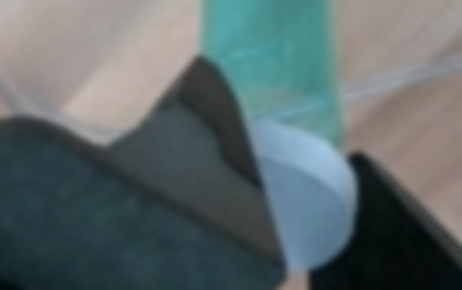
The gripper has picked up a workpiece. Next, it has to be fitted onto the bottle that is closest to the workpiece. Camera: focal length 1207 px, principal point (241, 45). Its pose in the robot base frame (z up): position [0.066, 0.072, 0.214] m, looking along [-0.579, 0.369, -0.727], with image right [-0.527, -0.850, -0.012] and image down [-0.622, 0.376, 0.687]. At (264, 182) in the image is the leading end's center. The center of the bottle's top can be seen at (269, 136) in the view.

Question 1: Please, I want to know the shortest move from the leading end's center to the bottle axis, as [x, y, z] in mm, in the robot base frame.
[-2.6, 0.8, 0.0]
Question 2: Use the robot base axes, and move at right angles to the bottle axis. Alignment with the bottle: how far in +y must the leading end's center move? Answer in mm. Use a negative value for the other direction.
0.8
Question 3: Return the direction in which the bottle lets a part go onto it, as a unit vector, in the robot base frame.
[0.00, 0.00, -1.00]
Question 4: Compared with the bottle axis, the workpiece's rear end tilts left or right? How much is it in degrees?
left, 8°
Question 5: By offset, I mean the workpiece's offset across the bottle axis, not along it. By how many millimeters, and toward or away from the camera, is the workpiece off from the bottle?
2.6 mm toward the camera.
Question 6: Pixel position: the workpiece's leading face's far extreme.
(265, 239)
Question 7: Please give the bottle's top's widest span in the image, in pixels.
150 px
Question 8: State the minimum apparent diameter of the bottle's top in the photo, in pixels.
101 px
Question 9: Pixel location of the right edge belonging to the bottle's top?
(345, 136)
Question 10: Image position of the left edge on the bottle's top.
(193, 136)
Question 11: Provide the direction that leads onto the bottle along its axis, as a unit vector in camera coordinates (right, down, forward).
[0.01, -0.69, 0.73]
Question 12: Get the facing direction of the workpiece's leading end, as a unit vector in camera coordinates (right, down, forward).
[0.15, -0.68, 0.72]
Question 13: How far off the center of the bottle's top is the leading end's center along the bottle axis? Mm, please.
11.2 mm
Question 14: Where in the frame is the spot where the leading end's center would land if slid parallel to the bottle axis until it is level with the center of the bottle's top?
(264, 124)
